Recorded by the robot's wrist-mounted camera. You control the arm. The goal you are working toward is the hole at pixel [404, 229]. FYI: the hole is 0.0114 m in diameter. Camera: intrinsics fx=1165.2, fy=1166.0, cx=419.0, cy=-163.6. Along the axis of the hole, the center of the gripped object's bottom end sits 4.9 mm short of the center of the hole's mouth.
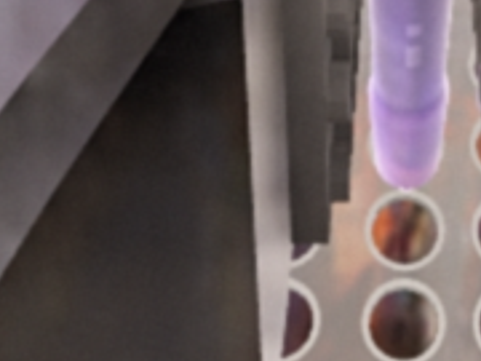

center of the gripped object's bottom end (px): [406, 188]
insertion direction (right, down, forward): [-0.02, 0.56, 0.83]
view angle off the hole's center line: 15 degrees
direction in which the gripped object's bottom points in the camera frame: [-0.02, 0.56, 0.83]
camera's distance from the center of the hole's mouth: 21.1 cm
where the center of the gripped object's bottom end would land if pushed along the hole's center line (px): [406, 197]
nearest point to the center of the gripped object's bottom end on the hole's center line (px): [405, 220]

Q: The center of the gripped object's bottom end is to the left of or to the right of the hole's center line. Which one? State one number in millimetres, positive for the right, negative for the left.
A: 0.1

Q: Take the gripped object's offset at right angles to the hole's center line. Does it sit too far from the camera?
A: Yes.

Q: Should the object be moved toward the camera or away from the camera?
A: toward the camera
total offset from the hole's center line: 5.5 mm
